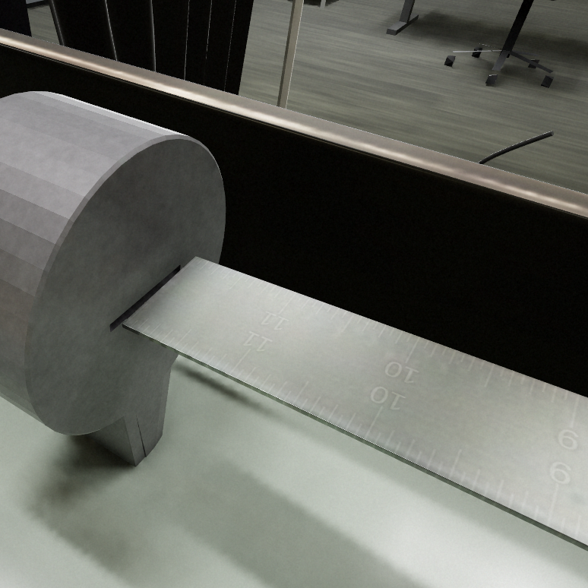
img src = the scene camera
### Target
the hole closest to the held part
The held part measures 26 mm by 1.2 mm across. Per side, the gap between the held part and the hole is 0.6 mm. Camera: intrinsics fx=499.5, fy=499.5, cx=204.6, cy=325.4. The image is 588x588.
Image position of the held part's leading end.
(161, 289)
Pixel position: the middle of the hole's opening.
(147, 296)
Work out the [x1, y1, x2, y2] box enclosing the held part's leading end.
[121, 255, 195, 327]
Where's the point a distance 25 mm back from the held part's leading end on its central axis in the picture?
(260, 330)
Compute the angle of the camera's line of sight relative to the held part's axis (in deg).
57
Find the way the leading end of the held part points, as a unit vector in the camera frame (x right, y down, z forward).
[-0.82, -0.35, 0.46]
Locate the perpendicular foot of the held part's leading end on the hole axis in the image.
(166, 305)
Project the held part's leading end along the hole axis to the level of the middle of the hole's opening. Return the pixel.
(141, 280)
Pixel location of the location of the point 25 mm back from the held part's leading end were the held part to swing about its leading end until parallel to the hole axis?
(262, 336)
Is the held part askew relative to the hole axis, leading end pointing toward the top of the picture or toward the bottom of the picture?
Down
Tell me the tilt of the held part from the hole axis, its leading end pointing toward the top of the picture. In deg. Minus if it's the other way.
-2
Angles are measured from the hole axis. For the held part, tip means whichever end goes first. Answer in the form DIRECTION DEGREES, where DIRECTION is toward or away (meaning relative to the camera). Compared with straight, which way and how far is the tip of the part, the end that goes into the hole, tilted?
away 7
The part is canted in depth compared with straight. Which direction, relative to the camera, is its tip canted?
Away from the camera
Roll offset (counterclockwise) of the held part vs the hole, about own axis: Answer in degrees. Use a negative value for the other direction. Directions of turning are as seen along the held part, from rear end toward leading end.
6
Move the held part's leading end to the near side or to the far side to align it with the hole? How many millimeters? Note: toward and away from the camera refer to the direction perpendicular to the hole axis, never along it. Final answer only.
6.0 mm to the far side
